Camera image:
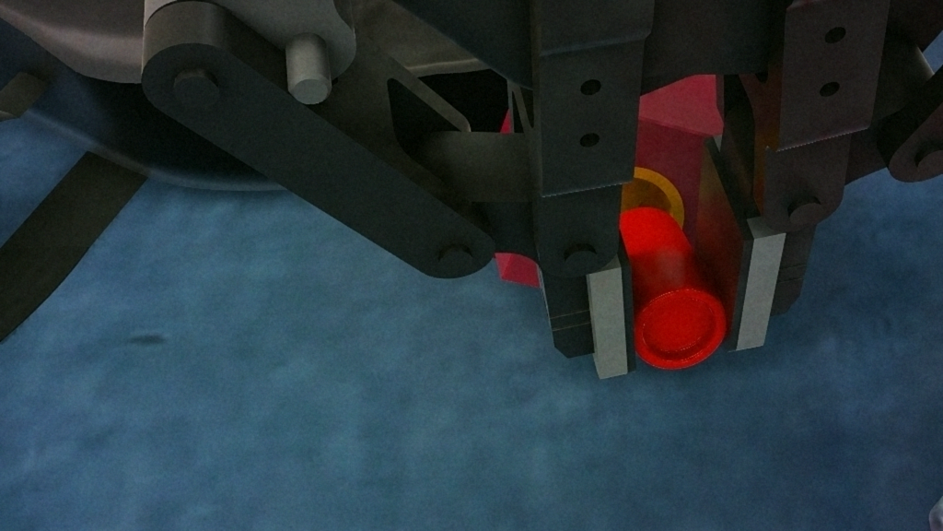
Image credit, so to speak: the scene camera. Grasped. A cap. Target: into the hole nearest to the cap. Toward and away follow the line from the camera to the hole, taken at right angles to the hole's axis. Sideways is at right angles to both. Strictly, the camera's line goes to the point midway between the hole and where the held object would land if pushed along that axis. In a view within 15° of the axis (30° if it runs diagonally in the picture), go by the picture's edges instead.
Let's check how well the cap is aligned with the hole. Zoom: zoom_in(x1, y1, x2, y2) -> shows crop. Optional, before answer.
zoom_in(490, 130, 750, 390)
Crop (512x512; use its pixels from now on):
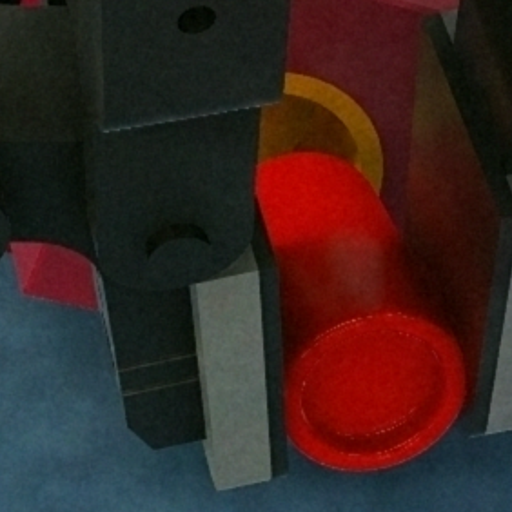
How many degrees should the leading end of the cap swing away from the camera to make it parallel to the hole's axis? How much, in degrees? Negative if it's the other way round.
-2
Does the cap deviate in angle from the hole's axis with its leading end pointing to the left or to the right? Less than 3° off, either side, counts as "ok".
ok
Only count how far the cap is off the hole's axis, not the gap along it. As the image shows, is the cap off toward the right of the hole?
Yes
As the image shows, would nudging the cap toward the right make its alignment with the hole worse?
Yes
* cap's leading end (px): [295, 225]
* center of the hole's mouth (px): [257, 186]
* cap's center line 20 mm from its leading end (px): [344, 330]
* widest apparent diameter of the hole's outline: 214 px
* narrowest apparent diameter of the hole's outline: 175 px
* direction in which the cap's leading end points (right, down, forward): [-0.09, -0.51, 0.85]
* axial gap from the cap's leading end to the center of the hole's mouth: 9.0 mm
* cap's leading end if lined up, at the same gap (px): [277, 231]
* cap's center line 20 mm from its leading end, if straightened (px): [347, 336]
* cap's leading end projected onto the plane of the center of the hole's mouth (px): [274, 180]
